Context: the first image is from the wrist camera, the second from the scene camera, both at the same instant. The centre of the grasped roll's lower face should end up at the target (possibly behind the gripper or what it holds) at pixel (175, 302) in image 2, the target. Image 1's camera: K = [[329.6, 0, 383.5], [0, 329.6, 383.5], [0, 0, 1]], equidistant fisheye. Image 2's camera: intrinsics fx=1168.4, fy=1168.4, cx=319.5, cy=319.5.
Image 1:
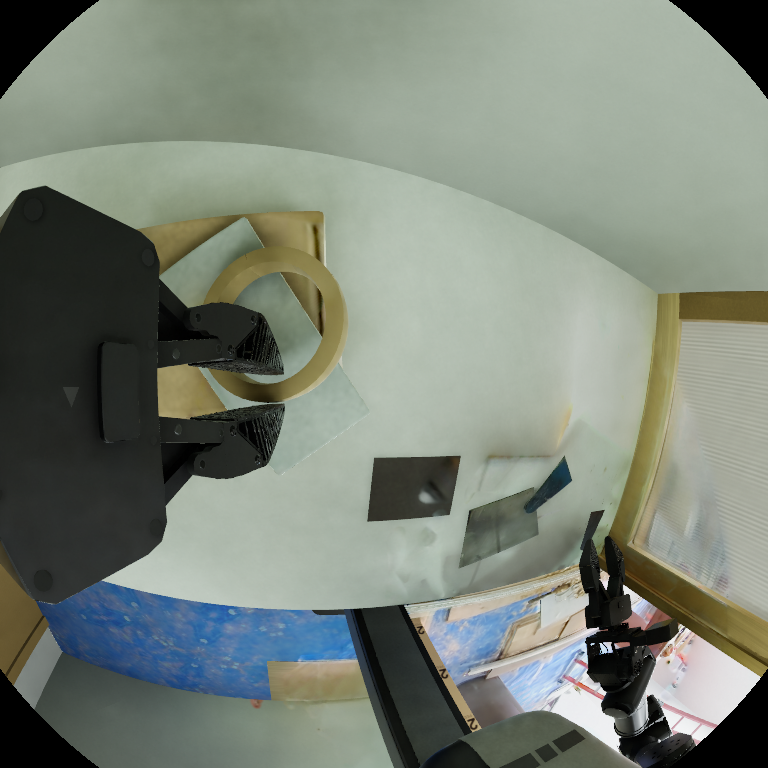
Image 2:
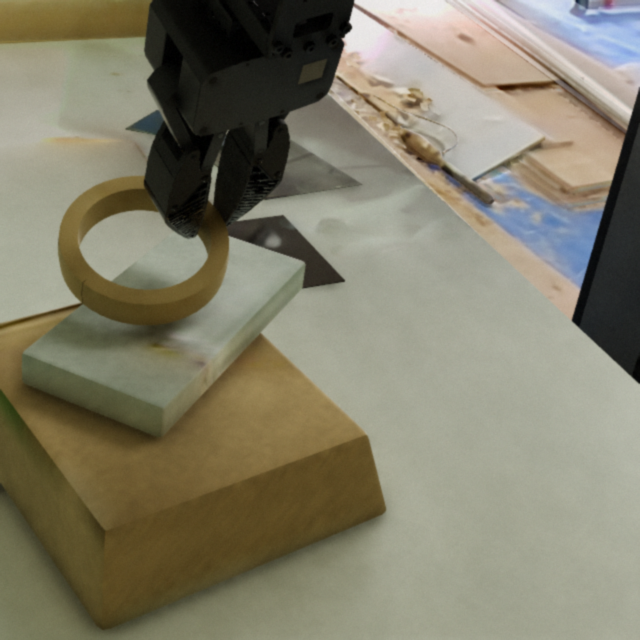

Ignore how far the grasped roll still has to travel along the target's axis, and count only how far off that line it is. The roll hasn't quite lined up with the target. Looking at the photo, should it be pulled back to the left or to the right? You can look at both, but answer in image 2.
It should be pulled back to the right.
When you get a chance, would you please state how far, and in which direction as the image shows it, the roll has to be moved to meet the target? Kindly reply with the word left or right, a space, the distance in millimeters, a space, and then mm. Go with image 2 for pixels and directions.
right 20 mm
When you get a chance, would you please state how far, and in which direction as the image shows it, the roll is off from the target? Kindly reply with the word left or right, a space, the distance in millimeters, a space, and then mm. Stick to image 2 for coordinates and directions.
left 20 mm
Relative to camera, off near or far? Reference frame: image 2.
Far
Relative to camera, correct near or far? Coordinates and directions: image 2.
Near
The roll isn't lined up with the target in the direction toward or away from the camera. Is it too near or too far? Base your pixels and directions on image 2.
Too far
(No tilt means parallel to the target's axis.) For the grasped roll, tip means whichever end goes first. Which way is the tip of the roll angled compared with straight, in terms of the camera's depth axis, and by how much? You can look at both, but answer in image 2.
Away from the camera, 19°
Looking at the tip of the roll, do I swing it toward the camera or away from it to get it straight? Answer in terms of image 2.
Toward
